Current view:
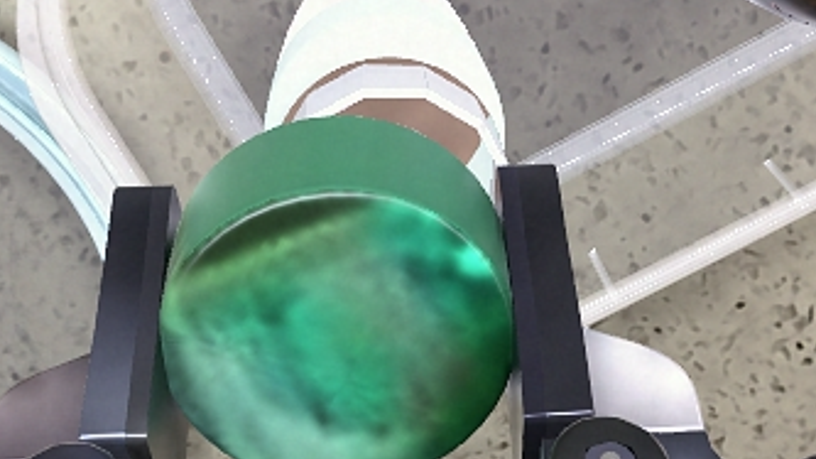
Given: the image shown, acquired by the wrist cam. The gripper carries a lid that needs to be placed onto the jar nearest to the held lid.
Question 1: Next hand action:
Swing the lid's back end 11° nearer to the camera, pivoting on its leading end. Shift the lid 7.3 mm to the right and 2.5 mm further from the camera. Then slide it straight on.
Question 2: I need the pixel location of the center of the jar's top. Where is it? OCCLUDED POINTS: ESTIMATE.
(392, 204)
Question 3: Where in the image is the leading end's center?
(340, 265)
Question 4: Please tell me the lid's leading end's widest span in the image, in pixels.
330
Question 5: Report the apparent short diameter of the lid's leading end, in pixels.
283
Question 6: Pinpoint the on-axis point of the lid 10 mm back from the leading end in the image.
(339, 312)
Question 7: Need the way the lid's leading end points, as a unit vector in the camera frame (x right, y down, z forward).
[-0.02, -0.48, 0.88]
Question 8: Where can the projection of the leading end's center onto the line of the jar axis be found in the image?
(399, 282)
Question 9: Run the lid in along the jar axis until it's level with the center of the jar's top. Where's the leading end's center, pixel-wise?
(342, 189)
